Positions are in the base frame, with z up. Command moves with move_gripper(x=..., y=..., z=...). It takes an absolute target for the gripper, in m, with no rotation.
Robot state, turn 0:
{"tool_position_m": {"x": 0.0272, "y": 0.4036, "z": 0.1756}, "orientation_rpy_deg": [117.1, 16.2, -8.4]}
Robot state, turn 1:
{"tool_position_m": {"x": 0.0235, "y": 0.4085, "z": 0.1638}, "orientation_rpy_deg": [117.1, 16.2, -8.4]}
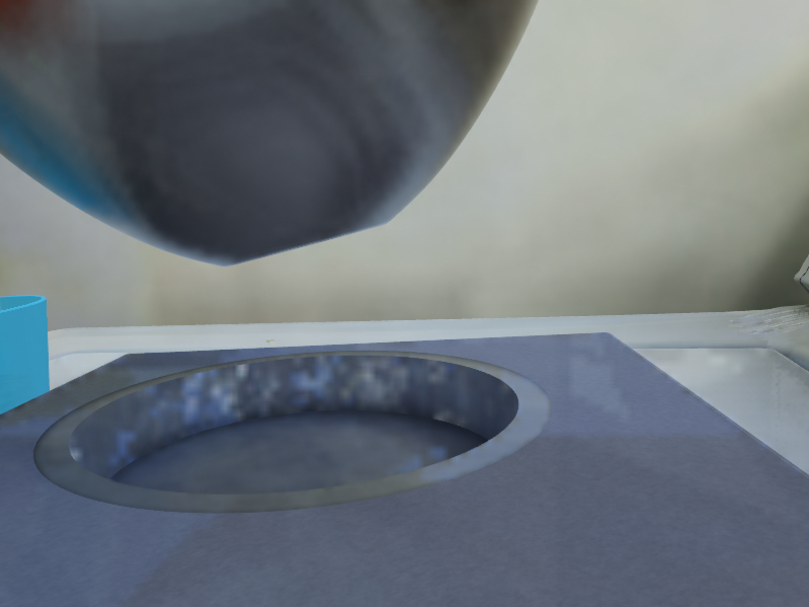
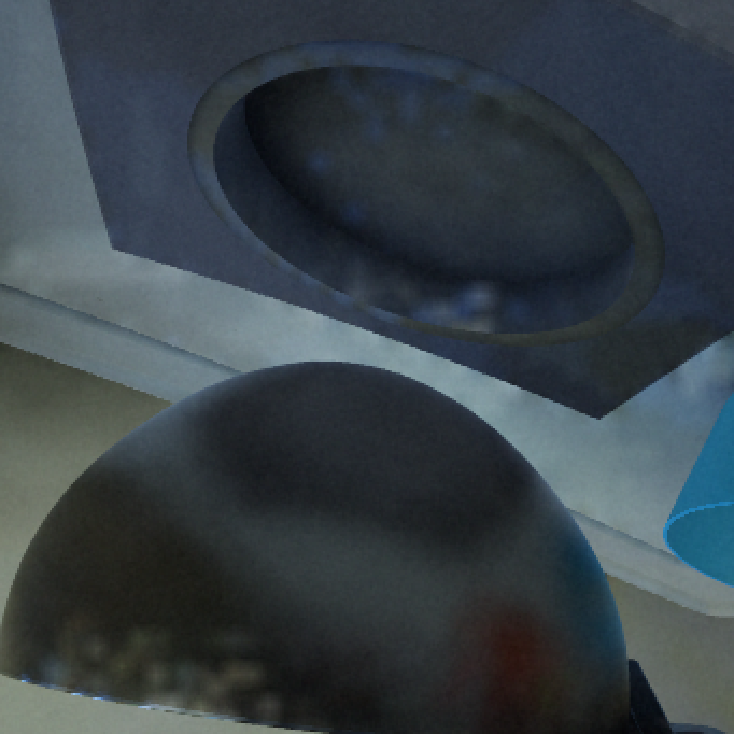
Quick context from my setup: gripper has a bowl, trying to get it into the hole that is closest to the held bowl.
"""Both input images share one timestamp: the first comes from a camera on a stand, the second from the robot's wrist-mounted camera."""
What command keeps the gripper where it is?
move_gripper(x=0.0235, y=0.4085, z=0.1638)
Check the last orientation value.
[117.1, 16.2, -8.4]
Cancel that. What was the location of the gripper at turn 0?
{"x": 0.0272, "y": 0.4036, "z": 0.1756}
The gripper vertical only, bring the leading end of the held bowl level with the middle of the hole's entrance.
move_gripper(x=0.0235, y=0.4085, z=0.1379)
